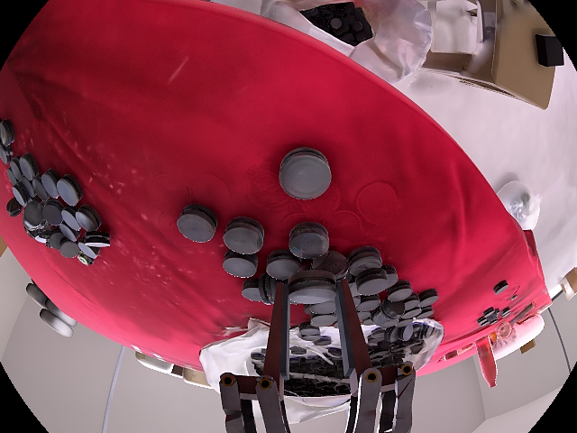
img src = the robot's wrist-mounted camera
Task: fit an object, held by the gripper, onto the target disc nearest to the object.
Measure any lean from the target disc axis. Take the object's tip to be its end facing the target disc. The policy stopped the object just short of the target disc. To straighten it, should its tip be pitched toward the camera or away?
Its tip should be pitched away from the camera.
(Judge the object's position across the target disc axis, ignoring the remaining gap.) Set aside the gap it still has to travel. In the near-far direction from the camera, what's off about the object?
It's too near the camera.
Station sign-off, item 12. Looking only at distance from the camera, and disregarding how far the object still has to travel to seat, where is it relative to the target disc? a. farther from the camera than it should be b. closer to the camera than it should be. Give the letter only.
b
